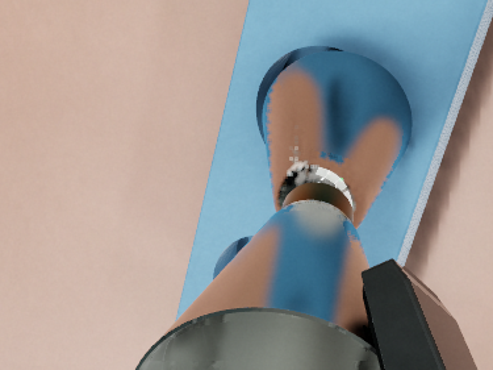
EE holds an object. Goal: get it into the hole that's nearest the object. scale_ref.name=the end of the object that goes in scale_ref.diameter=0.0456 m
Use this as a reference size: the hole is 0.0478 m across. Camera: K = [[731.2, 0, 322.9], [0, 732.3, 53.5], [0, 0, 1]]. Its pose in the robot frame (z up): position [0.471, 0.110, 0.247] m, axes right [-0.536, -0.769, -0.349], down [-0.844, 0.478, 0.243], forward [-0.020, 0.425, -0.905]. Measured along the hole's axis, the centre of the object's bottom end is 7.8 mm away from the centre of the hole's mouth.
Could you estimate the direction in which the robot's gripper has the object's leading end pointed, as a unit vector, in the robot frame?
[0.20, 0.17, -0.97]
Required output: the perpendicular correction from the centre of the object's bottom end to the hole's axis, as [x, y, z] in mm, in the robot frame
[1.8, 7.3, 0.0]
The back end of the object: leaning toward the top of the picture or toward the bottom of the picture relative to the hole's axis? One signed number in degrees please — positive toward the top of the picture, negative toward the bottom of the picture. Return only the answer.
-4
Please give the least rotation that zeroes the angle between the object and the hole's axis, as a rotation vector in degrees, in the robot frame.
[-10, 12, 0]
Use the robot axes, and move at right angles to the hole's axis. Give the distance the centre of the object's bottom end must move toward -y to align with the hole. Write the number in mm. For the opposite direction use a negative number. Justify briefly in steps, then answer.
Move to the right ≈ -7.0 mm, along [-0.57, -0.82, 0.00]
Move toward the bottom of the picture ≈ 2.7 mm, along [-0.82, 0.57, 0.00]
y: -7.0 × -0.82 + 2.7 × 0.57 = 7.3 mm
Final answer: -7.3
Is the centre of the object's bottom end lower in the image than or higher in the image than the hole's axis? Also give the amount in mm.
2.7 mm higher
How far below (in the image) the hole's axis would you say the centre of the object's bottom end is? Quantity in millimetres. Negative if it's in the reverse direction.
-2.7
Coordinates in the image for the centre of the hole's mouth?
(324, 118)
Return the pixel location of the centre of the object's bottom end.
(336, 121)
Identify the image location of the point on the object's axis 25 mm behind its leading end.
(328, 159)
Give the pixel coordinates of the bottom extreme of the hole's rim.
(324, 188)
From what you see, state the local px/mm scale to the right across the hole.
3.0
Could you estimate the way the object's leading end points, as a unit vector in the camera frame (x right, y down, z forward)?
[0.10, -0.32, 0.94]
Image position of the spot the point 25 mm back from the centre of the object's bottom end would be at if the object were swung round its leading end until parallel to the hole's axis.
(306, 151)
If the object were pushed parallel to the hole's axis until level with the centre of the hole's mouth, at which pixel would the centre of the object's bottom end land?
(345, 113)
